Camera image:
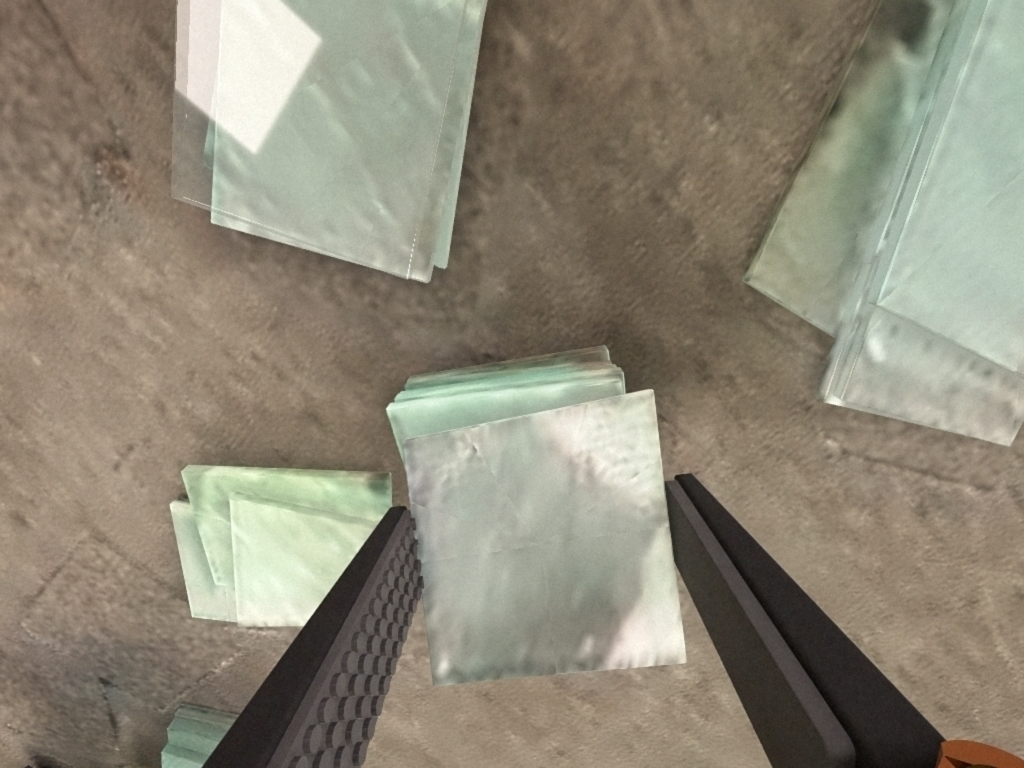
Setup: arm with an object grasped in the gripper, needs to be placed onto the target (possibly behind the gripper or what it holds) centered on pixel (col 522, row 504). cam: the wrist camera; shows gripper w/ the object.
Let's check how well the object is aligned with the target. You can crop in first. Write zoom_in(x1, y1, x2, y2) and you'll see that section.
zoom_in(220, 278, 710, 768)
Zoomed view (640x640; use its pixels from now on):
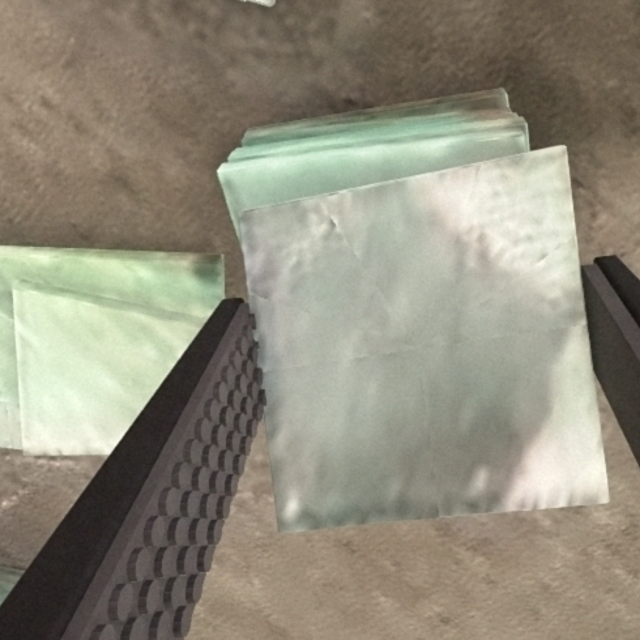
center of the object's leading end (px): (419, 338)
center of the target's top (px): (395, 296)
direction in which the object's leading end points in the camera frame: [0.08, 0.00, 1.00]
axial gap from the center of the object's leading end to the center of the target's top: 13.5 mm
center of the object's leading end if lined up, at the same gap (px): (395, 338)
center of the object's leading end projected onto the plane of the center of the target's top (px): (416, 295)
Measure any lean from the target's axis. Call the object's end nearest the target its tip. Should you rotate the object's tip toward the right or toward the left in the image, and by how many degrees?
Toward the left, 3°
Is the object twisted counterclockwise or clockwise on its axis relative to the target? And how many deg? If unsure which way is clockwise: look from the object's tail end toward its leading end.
1 degree clockwise
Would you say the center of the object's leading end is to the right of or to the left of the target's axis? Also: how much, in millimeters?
4.7 mm right
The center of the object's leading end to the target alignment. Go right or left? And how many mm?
4.7 mm left
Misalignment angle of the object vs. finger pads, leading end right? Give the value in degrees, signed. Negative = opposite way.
0
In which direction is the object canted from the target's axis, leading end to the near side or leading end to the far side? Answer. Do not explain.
far side
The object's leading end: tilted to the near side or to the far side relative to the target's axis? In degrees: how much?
21 degrees to the far side
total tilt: 21 degrees
